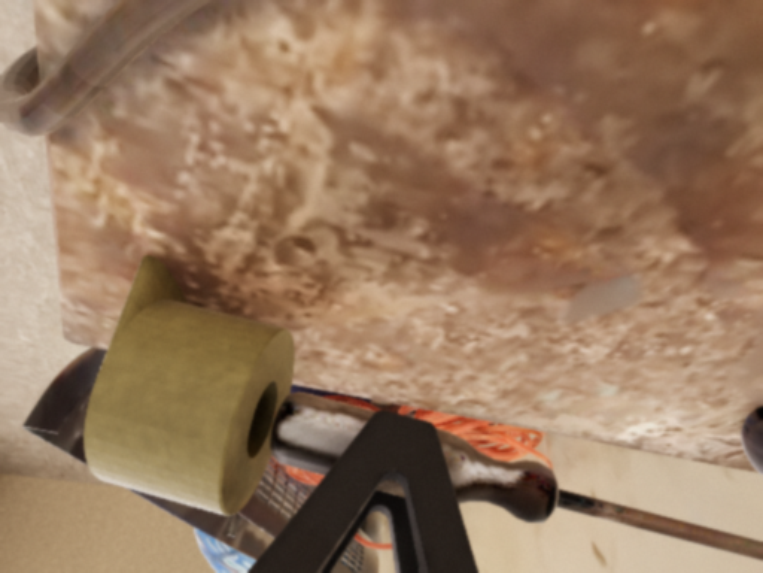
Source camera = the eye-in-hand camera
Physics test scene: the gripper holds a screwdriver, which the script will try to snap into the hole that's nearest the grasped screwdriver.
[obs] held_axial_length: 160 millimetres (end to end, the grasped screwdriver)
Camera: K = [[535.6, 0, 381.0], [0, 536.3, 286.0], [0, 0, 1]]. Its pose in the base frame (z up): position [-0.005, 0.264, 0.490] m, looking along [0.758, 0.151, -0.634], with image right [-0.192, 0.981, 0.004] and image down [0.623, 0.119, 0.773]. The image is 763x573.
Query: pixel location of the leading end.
[275, 422]
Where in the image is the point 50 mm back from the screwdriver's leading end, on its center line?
[473, 474]
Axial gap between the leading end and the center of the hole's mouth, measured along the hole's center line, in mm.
3.6 mm
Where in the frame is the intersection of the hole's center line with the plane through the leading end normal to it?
[277, 422]
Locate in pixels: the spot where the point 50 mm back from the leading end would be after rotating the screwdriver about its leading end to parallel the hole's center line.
[474, 474]
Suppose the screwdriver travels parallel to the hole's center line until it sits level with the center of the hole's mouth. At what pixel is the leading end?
[261, 418]
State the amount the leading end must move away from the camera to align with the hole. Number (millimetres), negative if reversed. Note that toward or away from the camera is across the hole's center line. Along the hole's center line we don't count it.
1.6
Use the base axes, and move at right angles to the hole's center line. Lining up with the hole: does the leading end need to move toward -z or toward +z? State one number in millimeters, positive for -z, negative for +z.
0.7
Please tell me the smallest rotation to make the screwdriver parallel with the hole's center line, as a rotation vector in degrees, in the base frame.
[1, 0, 1]
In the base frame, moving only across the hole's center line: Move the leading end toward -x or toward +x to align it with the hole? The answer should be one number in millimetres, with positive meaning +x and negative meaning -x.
1.4
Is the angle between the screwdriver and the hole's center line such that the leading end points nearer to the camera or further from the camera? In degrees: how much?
nearer, 1.5°
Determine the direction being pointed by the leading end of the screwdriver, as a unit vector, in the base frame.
[0.10, -0.97, -0.23]
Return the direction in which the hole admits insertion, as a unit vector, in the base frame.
[0.12, -0.96, -0.24]
